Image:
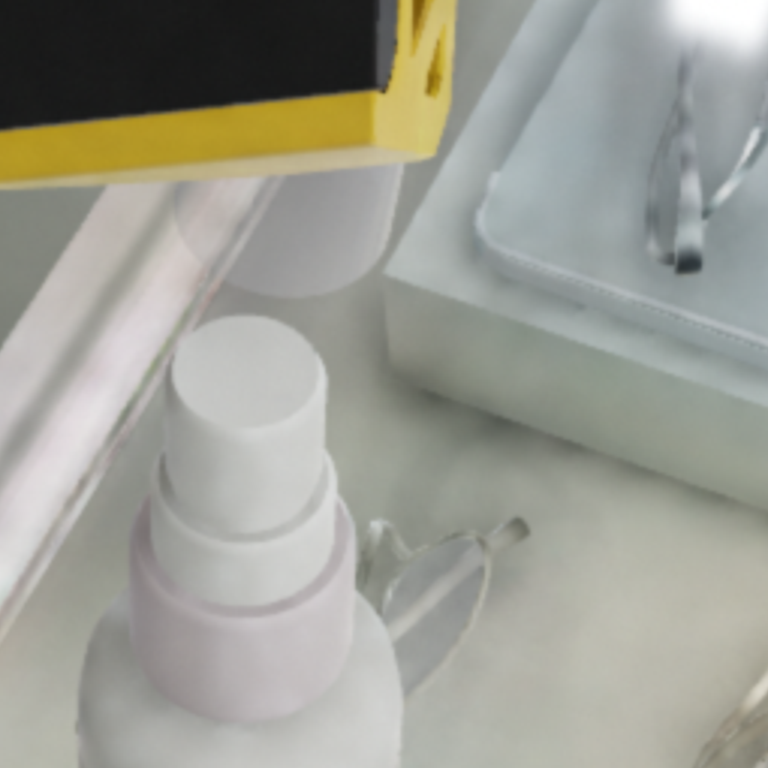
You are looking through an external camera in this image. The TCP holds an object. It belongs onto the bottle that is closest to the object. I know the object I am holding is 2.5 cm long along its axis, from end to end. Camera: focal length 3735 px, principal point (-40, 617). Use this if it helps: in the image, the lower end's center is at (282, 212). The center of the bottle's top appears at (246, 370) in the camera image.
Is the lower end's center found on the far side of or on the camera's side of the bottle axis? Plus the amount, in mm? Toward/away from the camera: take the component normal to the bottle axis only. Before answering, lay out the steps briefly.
Lower end at (282, 212), bottle at (246, 370)
Gap along the axis ≈ 15.8 mm
Pushed straight on, it lands at (276, 349)
Its miss has a component of 21.2 px away from the camera
Scale that way ≈ 9.73 px/mm
Offset = 21.2 / 9.73 = 2.2 mm
Answer: far side, 2.2 mm
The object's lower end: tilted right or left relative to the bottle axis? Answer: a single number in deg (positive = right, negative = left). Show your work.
Lower end at (282, 212)
10 mm back along its center line: (299, 123)
If it were straight, that would be at (286, 119)
The difference has a component of 13.3 px right
At about 13.75 px/mm, that's 13.3 / 13.75 = 1.0 mm
Its top leans asin(1.0 / 10) = 6° that way, so its lower end points left
Answer: -6
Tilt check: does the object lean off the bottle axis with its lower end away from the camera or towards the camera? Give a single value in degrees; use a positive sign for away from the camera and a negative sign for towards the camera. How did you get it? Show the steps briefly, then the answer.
Lower end at (282, 212)
10 mm back along its center line: (299, 123)
If it were straight, that would be at (286, 119)
The difference has a component of 3.2 px towards the camera
At about 9.94 px/mm, that's 3.2 / 9.94 = 0.3 mm
Its top leans asin(0.3 / 10) = 2° that way, so its lower end points away from the camera
Answer: 2
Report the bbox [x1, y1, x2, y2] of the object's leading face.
[173, 130, 390, 297]
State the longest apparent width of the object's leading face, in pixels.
218 px
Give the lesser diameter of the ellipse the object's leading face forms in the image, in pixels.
164 px
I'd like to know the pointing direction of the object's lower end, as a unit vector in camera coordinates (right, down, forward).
[-0.05, 0.56, 0.83]
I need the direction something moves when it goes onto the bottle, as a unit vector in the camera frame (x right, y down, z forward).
[0.04, 0.59, 0.80]
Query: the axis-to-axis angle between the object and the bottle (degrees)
6°
